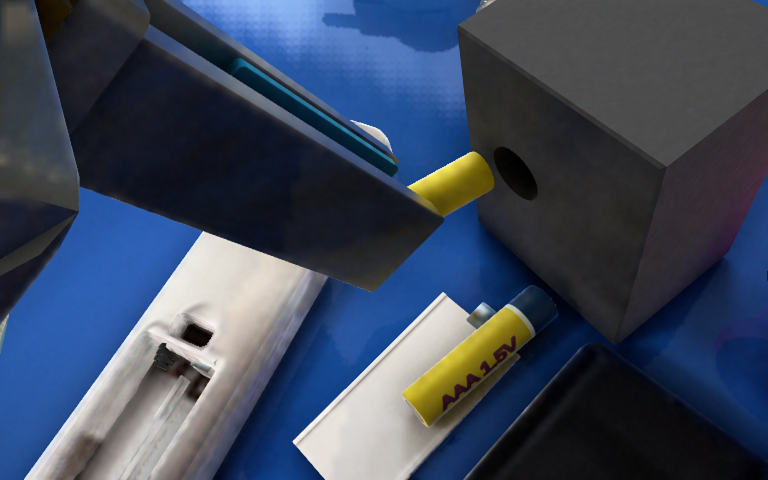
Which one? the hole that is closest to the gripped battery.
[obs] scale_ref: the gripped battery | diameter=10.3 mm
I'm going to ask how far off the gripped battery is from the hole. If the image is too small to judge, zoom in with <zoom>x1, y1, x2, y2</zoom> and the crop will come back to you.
<zoom>400, 90, 560, 250</zoom>
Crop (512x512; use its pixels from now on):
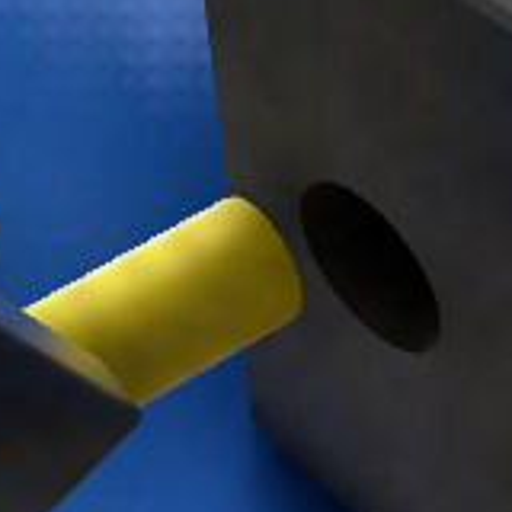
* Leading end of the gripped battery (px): (264, 256)
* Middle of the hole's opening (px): (368, 268)
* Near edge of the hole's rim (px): (406, 243)
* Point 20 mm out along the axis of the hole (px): (153, 424)
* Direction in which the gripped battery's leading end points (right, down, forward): [0.86, -0.48, 0.19]
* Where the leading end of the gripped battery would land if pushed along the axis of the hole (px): (305, 227)
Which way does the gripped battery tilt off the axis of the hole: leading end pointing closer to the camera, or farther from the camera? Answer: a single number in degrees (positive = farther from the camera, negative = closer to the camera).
0
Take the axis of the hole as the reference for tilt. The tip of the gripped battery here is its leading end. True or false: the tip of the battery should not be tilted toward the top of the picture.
False
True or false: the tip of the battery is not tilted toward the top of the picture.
True
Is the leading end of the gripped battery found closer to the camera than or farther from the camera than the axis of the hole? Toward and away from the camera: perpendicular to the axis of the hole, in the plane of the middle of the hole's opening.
Farther
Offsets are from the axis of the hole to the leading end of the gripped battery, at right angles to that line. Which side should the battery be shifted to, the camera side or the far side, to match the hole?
The camera side, 5 mm.
